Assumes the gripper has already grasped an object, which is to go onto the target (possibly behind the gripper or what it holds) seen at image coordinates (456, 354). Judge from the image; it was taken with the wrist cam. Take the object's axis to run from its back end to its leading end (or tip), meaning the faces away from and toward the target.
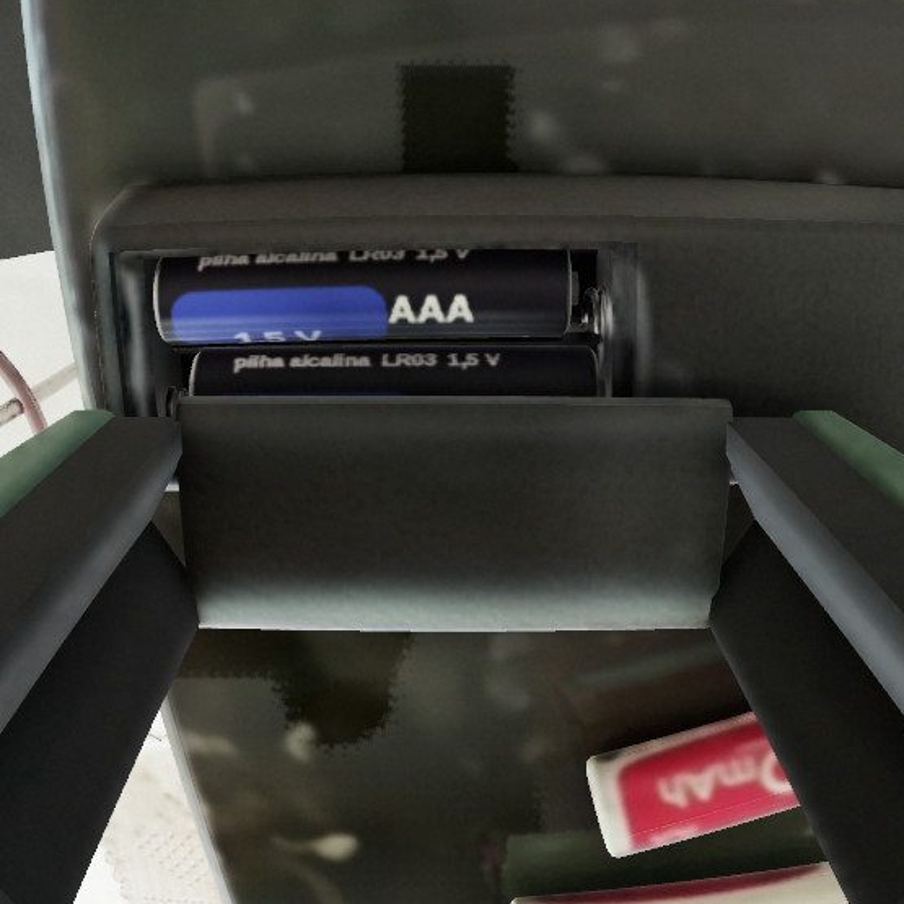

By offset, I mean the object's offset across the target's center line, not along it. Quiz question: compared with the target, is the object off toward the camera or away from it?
Away from it
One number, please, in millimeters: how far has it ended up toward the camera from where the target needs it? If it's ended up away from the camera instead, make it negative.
-14.8 mm
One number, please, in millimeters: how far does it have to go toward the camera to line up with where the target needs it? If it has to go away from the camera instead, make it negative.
+14.8 mm
